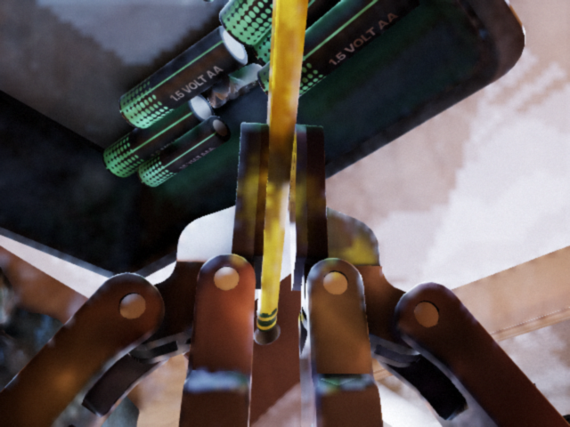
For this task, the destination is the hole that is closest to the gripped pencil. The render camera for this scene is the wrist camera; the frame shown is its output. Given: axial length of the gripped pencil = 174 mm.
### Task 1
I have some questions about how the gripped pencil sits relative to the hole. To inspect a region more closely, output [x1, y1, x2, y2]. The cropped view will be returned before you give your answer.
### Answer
[210, 280, 310, 380]
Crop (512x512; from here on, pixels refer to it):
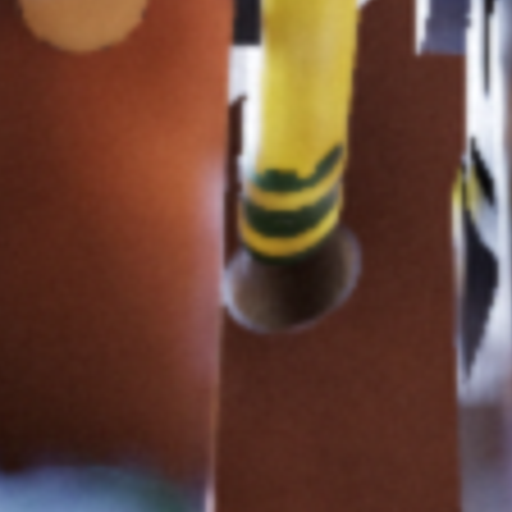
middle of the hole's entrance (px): [292, 272]
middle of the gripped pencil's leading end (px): [292, 233]
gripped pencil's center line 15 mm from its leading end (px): [299, 127]
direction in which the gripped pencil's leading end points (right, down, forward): [-0.06, 0.66, 0.75]
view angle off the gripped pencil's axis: 30°
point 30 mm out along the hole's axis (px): [306, 46]
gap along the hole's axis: 9 mm
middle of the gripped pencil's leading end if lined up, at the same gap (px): [296, 212]
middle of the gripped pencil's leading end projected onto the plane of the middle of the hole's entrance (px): [288, 293]
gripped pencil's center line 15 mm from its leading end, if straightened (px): [298, 119]
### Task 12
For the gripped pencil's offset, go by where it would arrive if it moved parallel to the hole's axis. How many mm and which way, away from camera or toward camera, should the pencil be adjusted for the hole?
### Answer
2 mm away from the camera.
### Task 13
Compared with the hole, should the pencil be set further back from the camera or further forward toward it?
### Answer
Further back
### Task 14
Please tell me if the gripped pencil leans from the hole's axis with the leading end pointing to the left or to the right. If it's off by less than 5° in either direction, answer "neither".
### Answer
neither
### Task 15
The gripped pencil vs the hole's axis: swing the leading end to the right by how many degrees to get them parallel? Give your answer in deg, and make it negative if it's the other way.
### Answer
0
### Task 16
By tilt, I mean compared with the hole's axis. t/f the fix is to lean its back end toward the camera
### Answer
false
